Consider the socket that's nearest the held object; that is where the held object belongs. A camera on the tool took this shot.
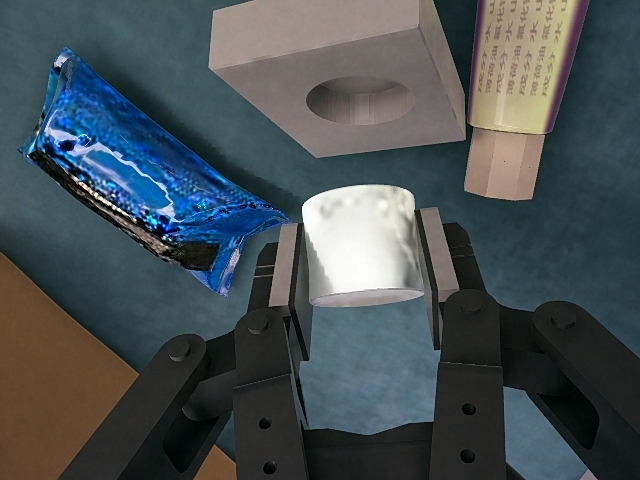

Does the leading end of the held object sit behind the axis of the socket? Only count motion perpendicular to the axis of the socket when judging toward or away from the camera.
no
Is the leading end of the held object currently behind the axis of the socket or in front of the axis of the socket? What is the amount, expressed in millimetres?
6.0 mm in front
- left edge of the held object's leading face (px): [301, 208]
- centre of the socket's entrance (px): [359, 102]
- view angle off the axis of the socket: 63.9°
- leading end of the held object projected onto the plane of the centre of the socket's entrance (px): [359, 94]
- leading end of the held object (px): [357, 203]
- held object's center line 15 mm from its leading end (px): [362, 250]
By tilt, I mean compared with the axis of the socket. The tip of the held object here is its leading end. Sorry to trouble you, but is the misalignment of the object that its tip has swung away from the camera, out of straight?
Yes
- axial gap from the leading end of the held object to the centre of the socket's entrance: 36.5 mm
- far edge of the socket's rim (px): [359, 125]
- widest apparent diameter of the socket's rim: 108 px
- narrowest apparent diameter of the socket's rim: 49 px
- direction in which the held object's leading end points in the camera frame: [-0.07, -0.97, 0.24]
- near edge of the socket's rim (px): [360, 75]
